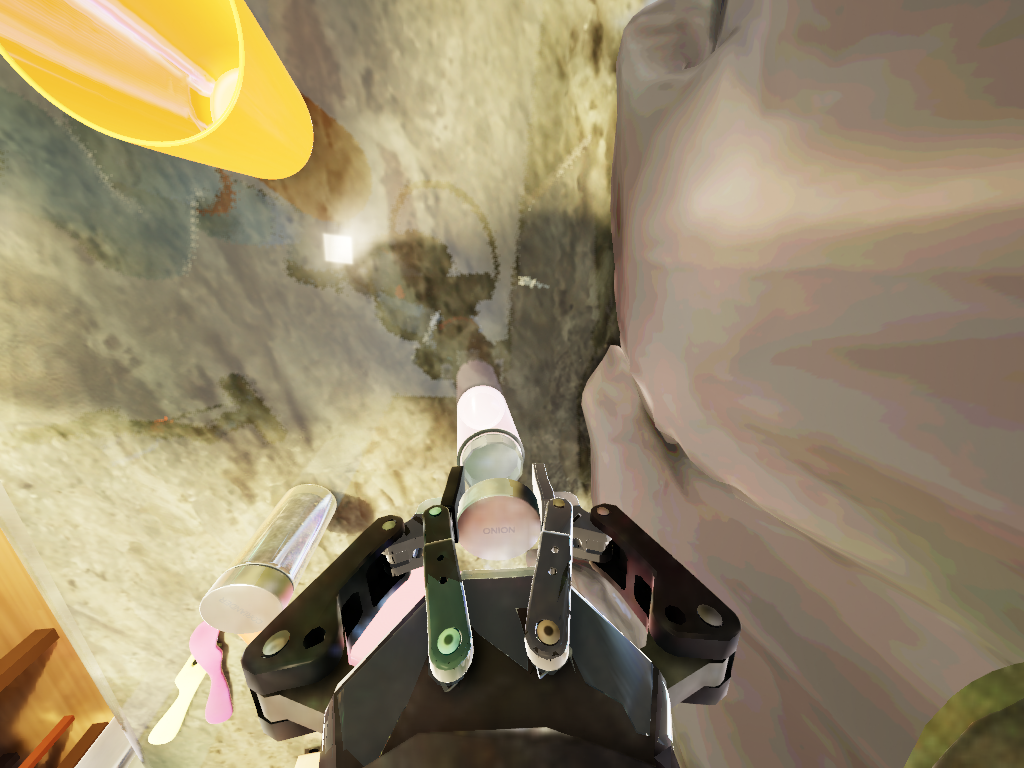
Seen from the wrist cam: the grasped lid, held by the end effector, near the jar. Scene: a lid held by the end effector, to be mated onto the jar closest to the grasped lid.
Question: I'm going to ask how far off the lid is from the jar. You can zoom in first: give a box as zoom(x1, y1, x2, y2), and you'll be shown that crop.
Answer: zoom(420, 440, 570, 590)
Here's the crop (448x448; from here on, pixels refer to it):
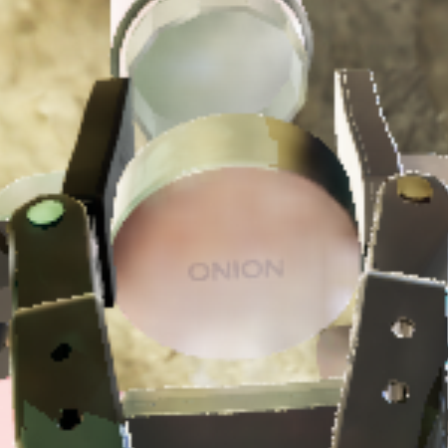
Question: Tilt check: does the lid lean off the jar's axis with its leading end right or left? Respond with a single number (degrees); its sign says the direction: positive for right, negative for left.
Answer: 7
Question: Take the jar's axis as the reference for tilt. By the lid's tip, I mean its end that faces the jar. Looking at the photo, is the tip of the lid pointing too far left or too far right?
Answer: It's pointing too far right.
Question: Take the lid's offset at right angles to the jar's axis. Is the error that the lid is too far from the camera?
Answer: Yes
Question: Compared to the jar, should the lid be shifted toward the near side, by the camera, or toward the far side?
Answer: Toward the near side, 10 mm.
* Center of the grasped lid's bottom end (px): x=234, y=211
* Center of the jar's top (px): x=218, y=85
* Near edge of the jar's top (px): x=204, y=6
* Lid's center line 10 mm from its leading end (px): x=235, y=255
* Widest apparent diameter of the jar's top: 185 px
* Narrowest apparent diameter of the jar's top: 152 px
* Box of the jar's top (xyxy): [125, 5, 308, 161]
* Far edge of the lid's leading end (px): x=250, y=300
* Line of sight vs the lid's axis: 44 degrees
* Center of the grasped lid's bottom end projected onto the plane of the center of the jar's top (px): x=219, y=125
